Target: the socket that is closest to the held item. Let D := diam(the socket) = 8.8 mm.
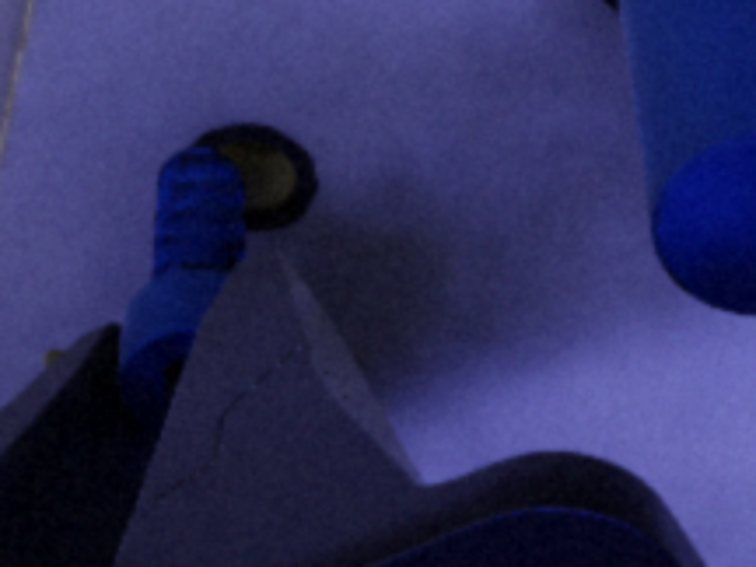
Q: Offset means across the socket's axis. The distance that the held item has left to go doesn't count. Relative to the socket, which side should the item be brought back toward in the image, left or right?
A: Right
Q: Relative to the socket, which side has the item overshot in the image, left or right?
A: Left
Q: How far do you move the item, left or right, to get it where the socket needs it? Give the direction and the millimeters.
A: 4.5 mm right
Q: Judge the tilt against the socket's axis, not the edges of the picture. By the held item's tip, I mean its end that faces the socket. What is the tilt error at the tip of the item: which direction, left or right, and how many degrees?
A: Left, 5°
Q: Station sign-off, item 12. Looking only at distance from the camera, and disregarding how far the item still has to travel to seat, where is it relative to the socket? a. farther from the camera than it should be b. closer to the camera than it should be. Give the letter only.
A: b
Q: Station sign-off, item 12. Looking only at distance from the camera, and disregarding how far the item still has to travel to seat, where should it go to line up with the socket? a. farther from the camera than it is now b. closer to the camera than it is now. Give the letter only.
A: a
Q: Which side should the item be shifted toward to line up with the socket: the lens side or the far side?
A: the far side
